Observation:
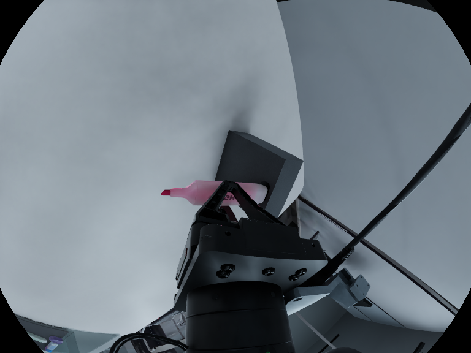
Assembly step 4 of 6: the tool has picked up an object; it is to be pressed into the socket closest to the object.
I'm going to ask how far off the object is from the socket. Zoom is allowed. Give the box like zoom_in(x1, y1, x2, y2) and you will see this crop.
zoom_in(170, 130, 290, 250)
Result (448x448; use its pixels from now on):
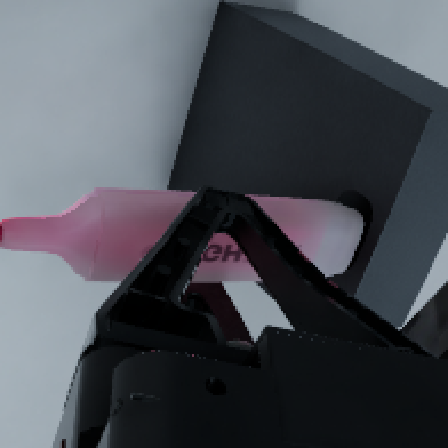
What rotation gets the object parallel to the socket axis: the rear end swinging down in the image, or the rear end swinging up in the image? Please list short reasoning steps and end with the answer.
Leading end at (347, 241)
50 mm back along its center line: (200, 239)
If it were straight, that would be at (218, 263)
The difference has a component of 27.2 px up in the image
At about 3.94 px/mm, that's 27.2 / 3.94 = 6.9 mm
Its rear end leans asin(6.9 / 50) = 8° that way, so its leading end points down in the image
Answer: Down
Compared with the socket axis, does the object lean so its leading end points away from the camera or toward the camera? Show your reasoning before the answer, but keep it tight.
Leading end at (347, 241)
50 mm back along its center line: (200, 239)
If it were straight, that would be at (218, 263)
The difference has a component of 16.4 px away from the camera
At about 2.42 px/mm, that's 16.4 / 2.42 = 6.8 mm
Its rear end leans asin(6.8 / 50) = 8° that way, so its leading end points toward the camera
Answer: Toward
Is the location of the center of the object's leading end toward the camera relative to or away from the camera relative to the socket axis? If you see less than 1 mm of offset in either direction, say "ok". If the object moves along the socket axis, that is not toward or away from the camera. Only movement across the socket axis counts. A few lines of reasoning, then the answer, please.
Leading end at (347, 241), socket at (345, 231)
Gap along the axis ≈ 2.4 mm
Pushed straight in, it lands at (352, 240)
Its miss has a component of 5.3 px toward the camera
Scale that way ≈ 2.51 px/mm
Offset = 5.3 / 2.51 = 2.1 mm
Answer: Toward
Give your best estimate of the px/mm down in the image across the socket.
3.3
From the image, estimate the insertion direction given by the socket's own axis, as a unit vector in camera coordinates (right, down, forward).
[0.75, -0.04, 0.66]
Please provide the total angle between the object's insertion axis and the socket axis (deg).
11°
